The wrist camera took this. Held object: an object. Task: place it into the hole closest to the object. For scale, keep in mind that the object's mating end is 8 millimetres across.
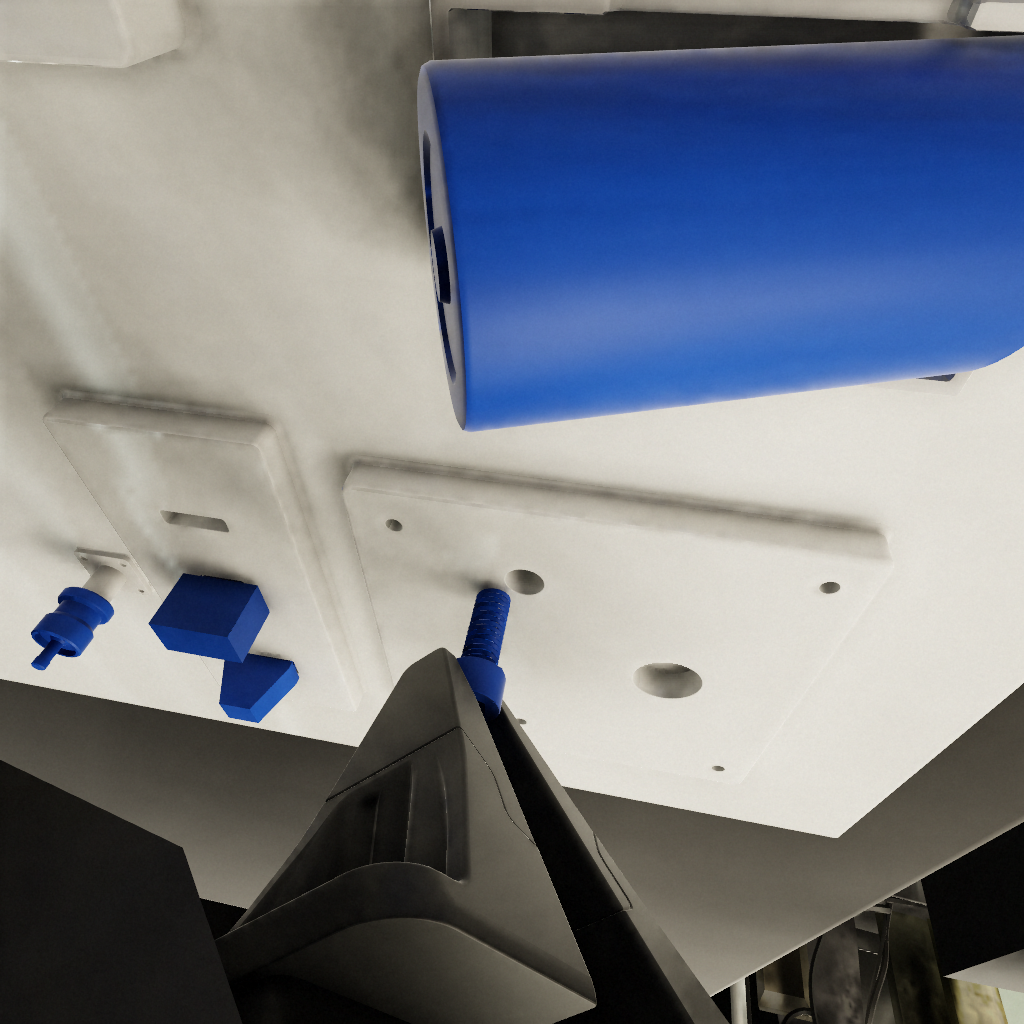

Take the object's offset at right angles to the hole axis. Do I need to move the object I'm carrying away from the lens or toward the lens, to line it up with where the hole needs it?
I need to move it toward the lens.

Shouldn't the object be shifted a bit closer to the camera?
Yes

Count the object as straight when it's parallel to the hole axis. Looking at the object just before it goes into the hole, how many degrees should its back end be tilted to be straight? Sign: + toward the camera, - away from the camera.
-4°

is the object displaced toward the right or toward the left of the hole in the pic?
toward the left
